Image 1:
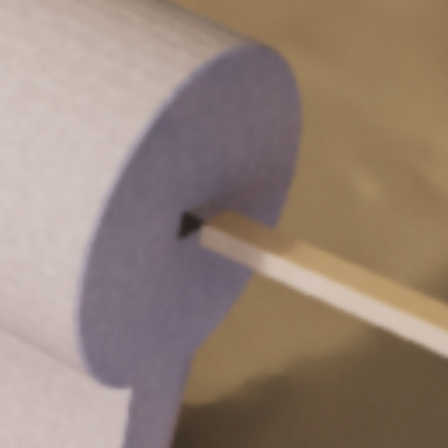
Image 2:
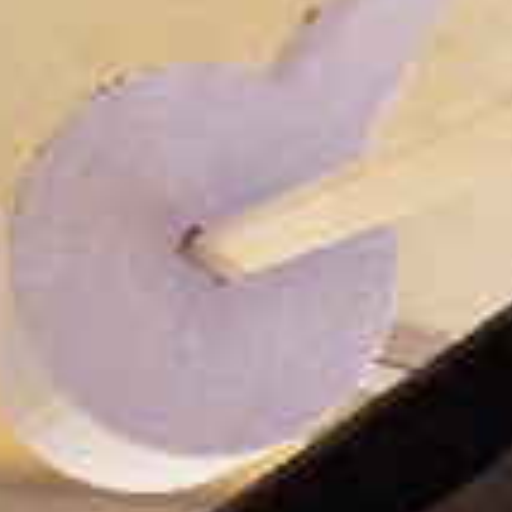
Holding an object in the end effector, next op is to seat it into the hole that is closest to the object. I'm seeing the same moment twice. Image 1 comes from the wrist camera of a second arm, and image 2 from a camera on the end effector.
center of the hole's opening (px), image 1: (196, 218)
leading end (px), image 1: (214, 227)
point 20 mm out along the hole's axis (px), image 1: (326, 284)
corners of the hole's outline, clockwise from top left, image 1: (182, 213), (215, 195), (210, 223), (176, 241)
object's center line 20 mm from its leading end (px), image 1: (345, 283)
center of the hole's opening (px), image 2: (208, 254)
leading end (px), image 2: (215, 255)
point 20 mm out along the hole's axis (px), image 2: (248, 223)
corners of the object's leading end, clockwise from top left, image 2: (203, 229), (243, 259), (228, 281), (187, 251)
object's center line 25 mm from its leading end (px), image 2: (261, 232)
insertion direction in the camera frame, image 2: [-0.29, 0.36, 0.89]
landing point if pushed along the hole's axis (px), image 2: (209, 259)
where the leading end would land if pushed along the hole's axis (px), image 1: (194, 217)
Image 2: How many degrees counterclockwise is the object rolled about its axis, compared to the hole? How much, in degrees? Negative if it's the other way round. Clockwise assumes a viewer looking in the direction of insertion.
+1
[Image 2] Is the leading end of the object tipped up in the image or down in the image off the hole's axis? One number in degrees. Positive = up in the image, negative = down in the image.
+5
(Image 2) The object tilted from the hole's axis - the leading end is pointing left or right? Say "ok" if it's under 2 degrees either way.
ok
